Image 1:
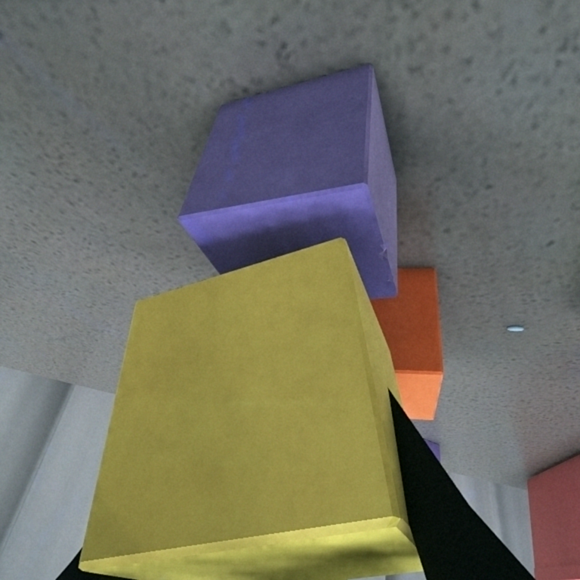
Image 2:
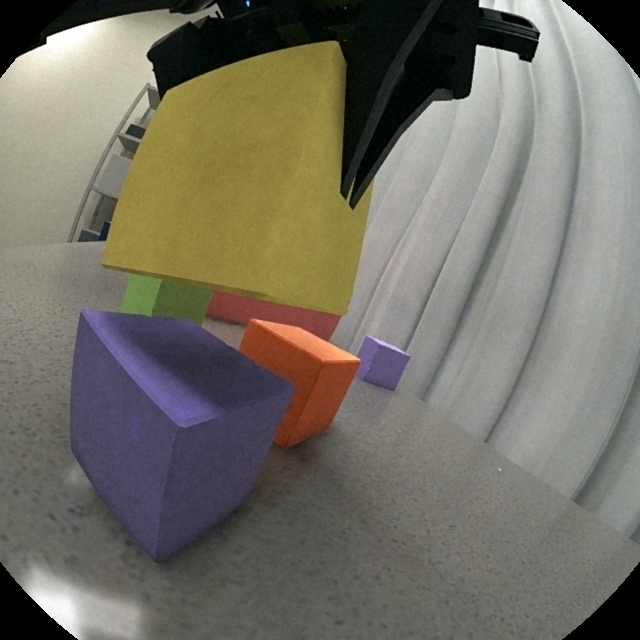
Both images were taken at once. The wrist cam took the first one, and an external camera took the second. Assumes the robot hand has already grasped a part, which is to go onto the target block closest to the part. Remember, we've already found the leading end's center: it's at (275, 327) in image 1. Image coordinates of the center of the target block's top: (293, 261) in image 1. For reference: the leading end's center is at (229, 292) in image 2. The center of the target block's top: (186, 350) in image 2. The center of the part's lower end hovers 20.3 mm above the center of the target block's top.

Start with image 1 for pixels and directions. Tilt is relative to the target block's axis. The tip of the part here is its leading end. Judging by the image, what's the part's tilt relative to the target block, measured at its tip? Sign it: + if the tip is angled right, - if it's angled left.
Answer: -10°
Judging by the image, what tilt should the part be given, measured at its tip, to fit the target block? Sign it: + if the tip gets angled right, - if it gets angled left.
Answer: 10°
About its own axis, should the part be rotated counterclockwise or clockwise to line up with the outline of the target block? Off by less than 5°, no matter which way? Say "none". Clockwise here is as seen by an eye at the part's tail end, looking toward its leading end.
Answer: none
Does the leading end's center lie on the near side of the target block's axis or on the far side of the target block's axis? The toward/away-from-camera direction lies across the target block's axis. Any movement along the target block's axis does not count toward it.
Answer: far side
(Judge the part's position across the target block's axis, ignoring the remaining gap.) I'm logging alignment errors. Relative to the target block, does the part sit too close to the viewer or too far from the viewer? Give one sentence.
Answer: It sits too far from the viewer.
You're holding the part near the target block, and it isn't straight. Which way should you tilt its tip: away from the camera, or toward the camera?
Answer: toward
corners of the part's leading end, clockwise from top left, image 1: (133, 299), (343, 233), (389, 349), (230, 387)
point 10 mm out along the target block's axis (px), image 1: (289, 288)
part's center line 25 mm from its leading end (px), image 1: (278, 408)
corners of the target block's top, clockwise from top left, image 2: (79, 307), (190, 318), (298, 385), (182, 426)
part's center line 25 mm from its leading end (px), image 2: (249, 208)
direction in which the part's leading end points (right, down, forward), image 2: [-0.20, 0.98, 0.03]
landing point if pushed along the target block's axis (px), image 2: (206, 356)
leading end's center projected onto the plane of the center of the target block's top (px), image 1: (284, 271)
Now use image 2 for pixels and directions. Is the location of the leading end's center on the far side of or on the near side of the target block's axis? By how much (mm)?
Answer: 0.2 mm to the far side
